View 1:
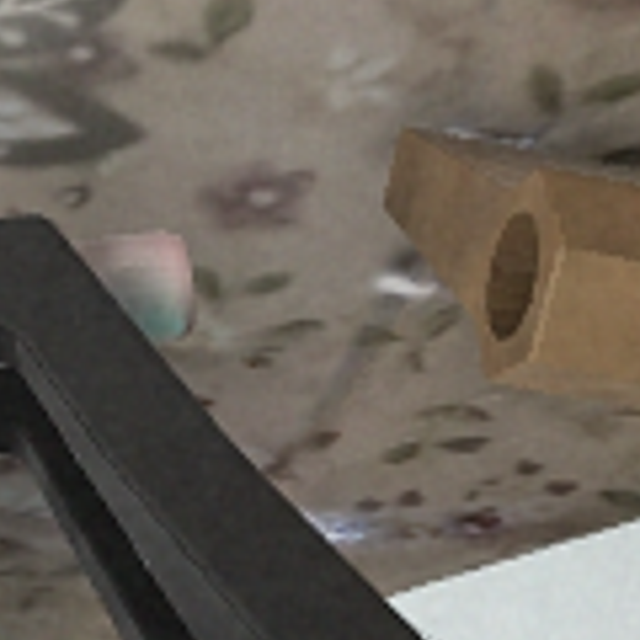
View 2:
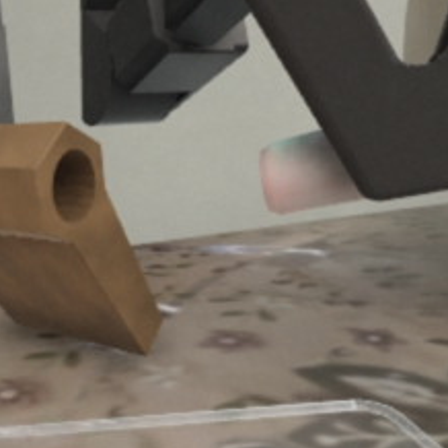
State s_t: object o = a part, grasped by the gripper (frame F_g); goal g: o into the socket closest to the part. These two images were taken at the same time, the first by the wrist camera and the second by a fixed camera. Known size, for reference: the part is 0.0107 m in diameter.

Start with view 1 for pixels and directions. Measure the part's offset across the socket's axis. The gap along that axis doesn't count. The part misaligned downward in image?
Yes
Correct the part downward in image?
No
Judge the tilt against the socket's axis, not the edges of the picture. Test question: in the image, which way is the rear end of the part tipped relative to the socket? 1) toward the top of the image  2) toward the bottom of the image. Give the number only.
2
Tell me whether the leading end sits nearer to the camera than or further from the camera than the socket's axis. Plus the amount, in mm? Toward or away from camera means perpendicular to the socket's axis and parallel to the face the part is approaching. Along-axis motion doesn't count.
7 mm further
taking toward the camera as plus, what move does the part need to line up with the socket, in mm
+7 mm
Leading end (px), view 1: [185, 284]
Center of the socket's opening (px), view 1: [511, 275]
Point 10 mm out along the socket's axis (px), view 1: [407, 255]
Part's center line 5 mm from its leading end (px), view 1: [134, 290]
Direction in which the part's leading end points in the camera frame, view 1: [0.99, -0.12, 0.08]
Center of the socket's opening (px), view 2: [75, 187]
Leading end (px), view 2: [266, 182]
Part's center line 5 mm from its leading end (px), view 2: [302, 173]
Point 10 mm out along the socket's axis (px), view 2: [125, 189]
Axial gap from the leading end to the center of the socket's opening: 29 mm
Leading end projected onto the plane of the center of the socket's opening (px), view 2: [105, 176]
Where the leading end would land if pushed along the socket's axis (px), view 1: [475, 337]
